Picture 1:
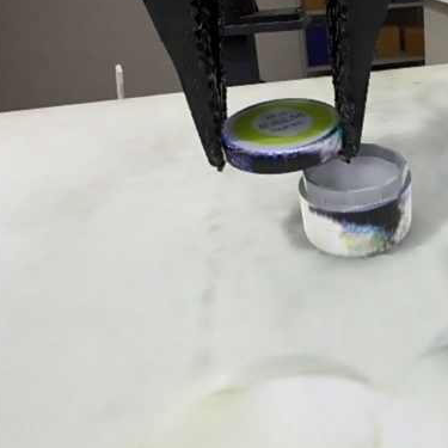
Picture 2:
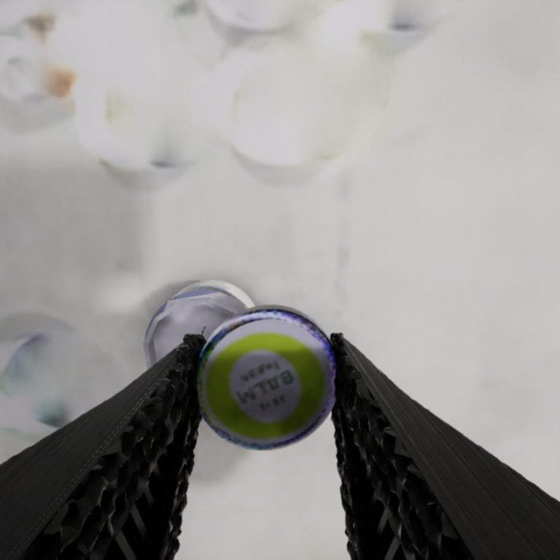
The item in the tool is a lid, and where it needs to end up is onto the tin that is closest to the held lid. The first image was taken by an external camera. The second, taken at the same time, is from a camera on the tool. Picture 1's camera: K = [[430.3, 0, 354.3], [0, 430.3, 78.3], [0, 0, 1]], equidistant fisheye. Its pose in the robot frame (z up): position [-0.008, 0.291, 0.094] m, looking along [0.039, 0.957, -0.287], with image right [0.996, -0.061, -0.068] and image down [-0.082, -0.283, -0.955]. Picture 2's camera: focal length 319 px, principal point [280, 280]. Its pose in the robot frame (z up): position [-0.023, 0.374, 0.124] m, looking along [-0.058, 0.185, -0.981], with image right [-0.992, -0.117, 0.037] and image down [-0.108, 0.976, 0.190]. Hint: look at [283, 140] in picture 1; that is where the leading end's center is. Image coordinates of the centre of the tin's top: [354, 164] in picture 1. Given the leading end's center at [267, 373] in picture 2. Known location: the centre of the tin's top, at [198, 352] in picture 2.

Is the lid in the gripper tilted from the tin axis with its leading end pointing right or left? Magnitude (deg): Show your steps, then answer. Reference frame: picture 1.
Leading end at [283, 140]
10 mm back along its center line: [280, 113]
If it were straight, that would be at [279, 112]
The difference has a component of 0.8 px right
At about 3.12 px/mm, that's 0.8 / 3.12 = 0.3 mm
Its tail end leans asin(0.3 / 10) = 2° that way, so its leading end points left
So: Left, 2 deg
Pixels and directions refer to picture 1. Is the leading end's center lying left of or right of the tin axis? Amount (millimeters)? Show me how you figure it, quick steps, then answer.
Leading end at [283, 140], tin at [354, 164]
Gap along the axis ≈ 11.4 mm
Pushed straight on, it lands at [287, 171]
Its miss has a component of 66.7 px left
Scale that way ≈ 2.96 px/mm
Offset = 66.7 / 2.96 = 22.5 mm
So: Left, 22.5 mm
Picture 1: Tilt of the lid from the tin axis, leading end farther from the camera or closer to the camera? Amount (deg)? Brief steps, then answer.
If it were straight, the lid would be seen about 66° from end-on
It's seen about 62° from end-on
Its tail end leans 66 - 62 = 4° closer to the camera, so its leading end points farther from the camera
So: Farther, 4 deg
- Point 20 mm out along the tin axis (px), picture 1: [349, 109]
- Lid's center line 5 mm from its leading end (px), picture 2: [266, 380]
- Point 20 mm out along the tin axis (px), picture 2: [182, 384]
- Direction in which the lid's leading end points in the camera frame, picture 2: [-0.02, -0.12, 0.99]
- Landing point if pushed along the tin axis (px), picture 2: [267, 356]
